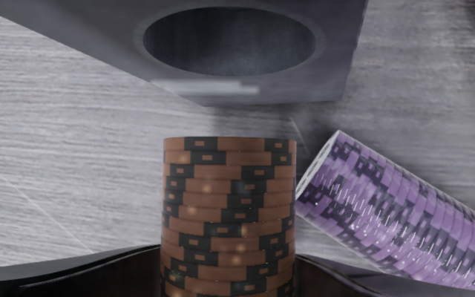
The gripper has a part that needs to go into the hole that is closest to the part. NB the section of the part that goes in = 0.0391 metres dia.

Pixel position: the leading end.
(230, 141)

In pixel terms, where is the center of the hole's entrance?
(230, 51)

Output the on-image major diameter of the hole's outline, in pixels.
174 px

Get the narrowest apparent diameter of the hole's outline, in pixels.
69 px

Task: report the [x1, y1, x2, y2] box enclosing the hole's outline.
[142, 6, 316, 76]

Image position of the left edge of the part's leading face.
(165, 139)

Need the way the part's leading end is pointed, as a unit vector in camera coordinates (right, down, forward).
[0.02, -1.00, 0.03]

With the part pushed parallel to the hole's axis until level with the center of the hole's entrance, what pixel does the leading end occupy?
(231, 68)

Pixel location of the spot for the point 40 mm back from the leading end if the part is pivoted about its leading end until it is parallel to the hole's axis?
(228, 276)

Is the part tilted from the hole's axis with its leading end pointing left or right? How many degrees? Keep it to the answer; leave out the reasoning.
0°

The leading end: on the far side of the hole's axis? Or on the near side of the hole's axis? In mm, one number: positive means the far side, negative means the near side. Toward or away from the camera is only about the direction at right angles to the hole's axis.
13.6

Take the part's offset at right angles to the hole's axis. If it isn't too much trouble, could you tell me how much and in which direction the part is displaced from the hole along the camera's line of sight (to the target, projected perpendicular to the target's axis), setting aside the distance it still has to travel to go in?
13.6 mm away from the camera
